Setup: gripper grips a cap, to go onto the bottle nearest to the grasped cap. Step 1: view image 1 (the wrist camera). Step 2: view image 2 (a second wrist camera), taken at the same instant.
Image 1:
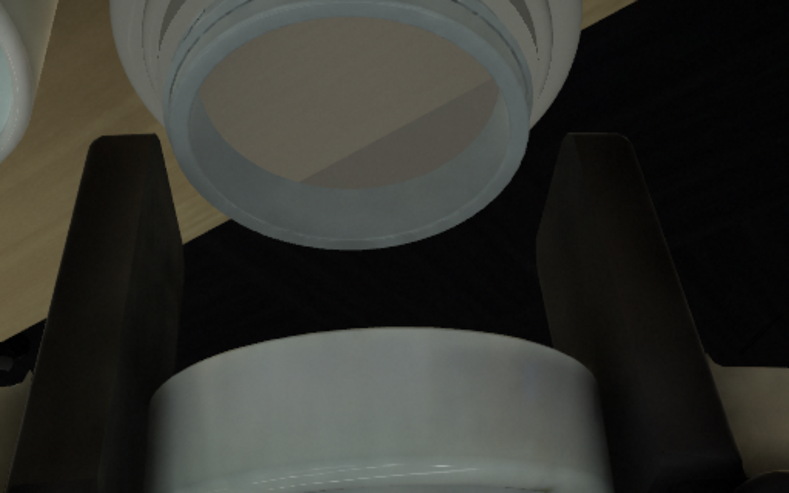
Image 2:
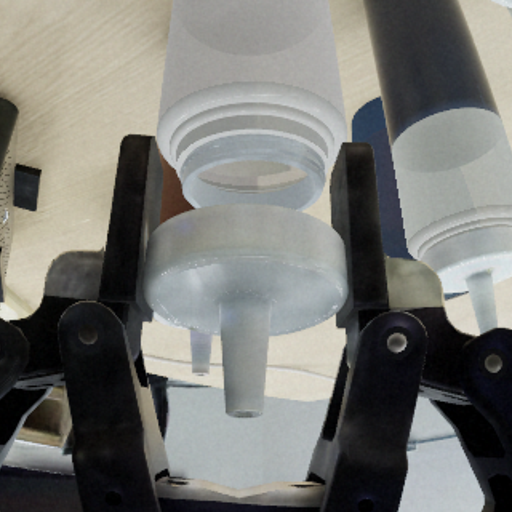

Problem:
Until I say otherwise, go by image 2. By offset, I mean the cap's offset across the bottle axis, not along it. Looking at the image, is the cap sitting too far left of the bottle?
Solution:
Yes

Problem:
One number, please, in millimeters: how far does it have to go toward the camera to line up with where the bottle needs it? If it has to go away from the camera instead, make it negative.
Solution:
-12.2 mm

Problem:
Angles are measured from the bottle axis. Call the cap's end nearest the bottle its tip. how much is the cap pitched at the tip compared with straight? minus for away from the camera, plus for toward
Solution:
-8.0°

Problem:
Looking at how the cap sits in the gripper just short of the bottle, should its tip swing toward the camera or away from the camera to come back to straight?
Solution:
Its tip should swing 8.0° toward the camera.
